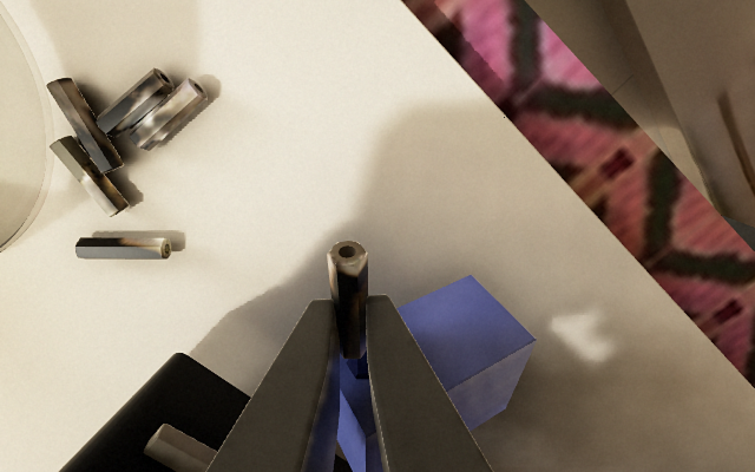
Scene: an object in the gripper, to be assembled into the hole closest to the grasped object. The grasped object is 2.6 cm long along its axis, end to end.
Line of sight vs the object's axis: 34°
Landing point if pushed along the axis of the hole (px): [352, 355]
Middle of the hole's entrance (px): [367, 362]

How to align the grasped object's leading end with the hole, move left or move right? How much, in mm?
Right, 2.8 mm

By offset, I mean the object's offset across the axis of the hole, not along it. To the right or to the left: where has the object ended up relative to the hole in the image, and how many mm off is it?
To the left, 2.8 mm

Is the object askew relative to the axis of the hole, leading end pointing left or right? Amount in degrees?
0°
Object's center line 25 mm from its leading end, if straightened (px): [348, 256]

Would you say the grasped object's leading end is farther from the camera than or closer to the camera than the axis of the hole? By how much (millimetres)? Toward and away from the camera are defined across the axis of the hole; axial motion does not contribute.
Farther, 1.7 mm

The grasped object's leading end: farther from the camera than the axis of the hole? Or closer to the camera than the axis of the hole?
Farther
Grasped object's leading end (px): [352, 347]

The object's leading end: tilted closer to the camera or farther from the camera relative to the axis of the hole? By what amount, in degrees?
0°
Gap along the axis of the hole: 2.7 mm
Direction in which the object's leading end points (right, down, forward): [-0.01, 0.75, 0.66]
